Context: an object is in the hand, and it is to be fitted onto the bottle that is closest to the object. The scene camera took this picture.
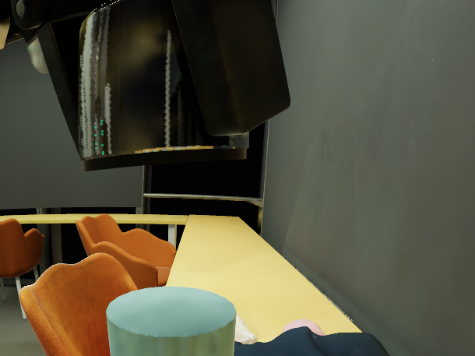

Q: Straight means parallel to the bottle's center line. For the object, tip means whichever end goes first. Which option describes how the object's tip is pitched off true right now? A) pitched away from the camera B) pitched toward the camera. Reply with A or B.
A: A
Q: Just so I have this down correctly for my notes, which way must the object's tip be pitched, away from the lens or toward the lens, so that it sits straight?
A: Toward
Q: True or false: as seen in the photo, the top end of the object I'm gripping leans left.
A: True
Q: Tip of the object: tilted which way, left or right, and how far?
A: 6° to the right
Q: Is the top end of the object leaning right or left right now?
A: Left
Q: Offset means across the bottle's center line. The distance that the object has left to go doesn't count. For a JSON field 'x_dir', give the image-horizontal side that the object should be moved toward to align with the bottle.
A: right
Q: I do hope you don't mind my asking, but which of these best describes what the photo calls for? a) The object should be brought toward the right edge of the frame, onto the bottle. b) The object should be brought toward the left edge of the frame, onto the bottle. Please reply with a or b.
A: a
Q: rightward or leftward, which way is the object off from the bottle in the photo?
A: leftward
